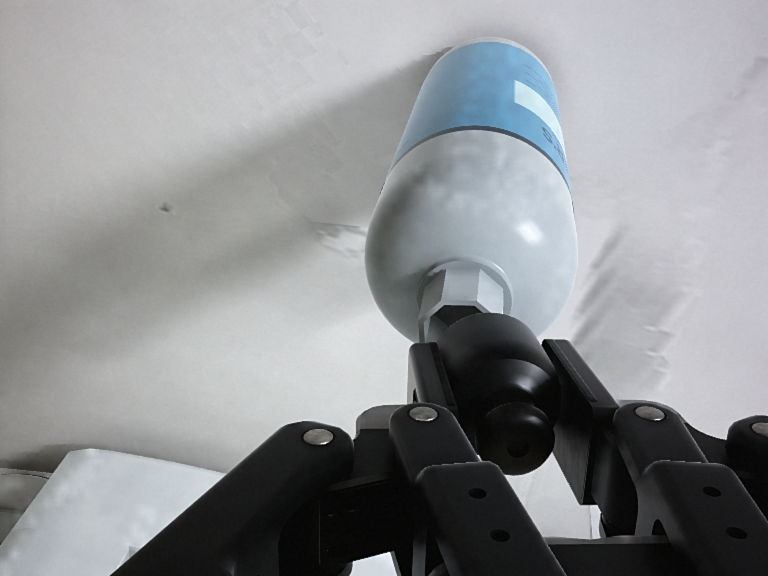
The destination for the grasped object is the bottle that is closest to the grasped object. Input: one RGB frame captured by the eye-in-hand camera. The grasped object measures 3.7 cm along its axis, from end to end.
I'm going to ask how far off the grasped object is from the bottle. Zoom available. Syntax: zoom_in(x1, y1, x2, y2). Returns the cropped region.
zoom_in(280, 226, 630, 576)
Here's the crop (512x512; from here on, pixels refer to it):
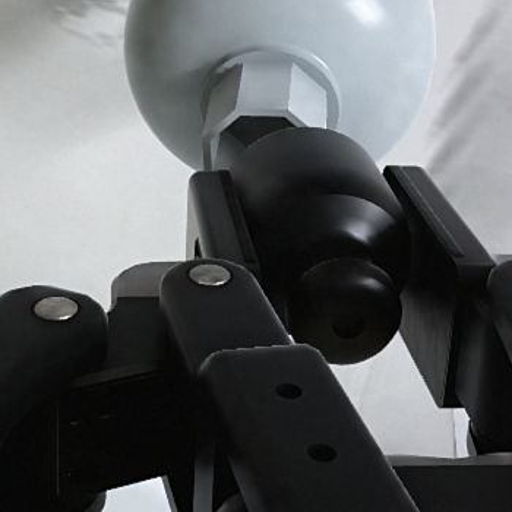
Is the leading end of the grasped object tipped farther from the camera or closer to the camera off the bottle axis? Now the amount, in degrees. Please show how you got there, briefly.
Leading end at (299,200)
30 mm back along its center line: (338,298)
If it were straight, that would be at (291,328)
The difference has a component of 29.8 px closer to the camera
At about 5.28 px/mm, that's 29.8 / 5.28 = 5.6 mm
Its back end leans asin(5.6 / 30) = 11° that way, so its leading end points farther from the camera
=> Farther, 11°
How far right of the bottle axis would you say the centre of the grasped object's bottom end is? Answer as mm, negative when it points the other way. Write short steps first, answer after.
Leading end at (299,200), bottle at (263,160)
Gap along the axis ≈ 8.9 mm
Pushed straight on, it lands at (301,168)
Its miss has a component of 38.7 px right
Scale that way ≈ 5.82 px/mm
Offset = 38.7 / 5.82 = 6.6 mm
=> 6.6
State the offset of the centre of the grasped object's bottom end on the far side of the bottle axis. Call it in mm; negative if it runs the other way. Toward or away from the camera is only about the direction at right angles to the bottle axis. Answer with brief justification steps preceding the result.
Leading end at (299,200), bottle at (263,160)
Gap along the axis ≈ 8.9 mm
Pushed straight on, it lands at (301,168)
Its miss has a component of 4.8 px farther from the camera
Scale that way ≈ 4.71 px/mm
Offset = 4.8 / 4.71 = 1.0 mm
=> 1.0
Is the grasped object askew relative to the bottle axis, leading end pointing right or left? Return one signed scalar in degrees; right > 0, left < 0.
-12
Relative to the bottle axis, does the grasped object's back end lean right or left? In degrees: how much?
Right, 12°
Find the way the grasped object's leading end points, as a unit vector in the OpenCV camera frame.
[-0.05, -0.36, 0.93]
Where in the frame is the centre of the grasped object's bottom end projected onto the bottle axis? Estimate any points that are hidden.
(259,191)
